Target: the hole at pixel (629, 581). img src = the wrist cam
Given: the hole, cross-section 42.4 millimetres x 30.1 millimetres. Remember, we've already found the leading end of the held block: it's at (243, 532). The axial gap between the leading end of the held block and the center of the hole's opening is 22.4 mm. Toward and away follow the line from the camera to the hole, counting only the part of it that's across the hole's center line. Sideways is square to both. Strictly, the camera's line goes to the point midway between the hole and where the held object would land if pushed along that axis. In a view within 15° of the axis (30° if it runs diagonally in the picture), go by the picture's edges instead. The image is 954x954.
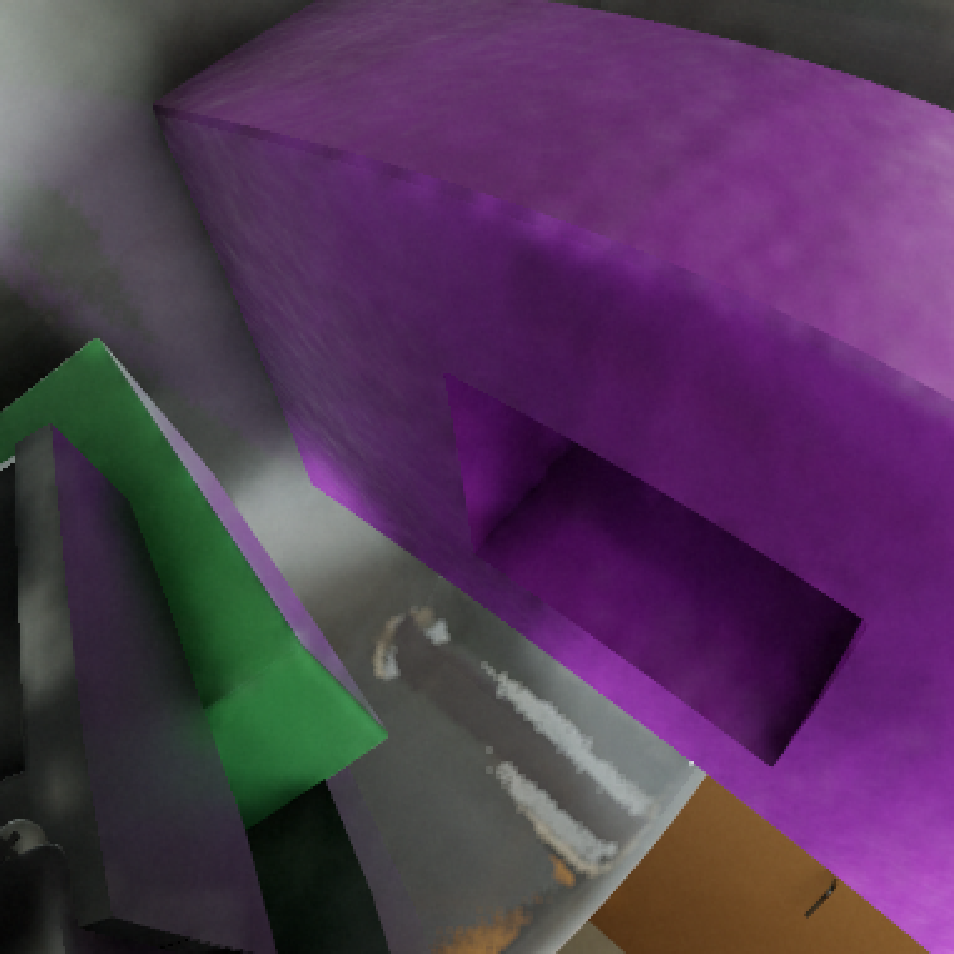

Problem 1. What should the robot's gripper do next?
Tilt the held block's rear end 8 deg down in the image and 13 deg towards the camera, pivoting on its leading end. Twist it 2 deg counterclockwise, as seen from its rear end. Move the held block 28 mm down in the image. Then slide it straight in.

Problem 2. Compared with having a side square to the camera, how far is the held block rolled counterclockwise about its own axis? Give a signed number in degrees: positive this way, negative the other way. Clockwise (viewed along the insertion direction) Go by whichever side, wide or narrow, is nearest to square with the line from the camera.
36
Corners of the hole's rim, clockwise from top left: (443, 370), (869, 624), (772, 768), (473, 553)
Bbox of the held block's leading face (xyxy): [96, 334, 391, 736]
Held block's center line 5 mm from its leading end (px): (198, 565)
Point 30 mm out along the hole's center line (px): (408, 827)
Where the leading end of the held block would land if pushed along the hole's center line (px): (411, 377)
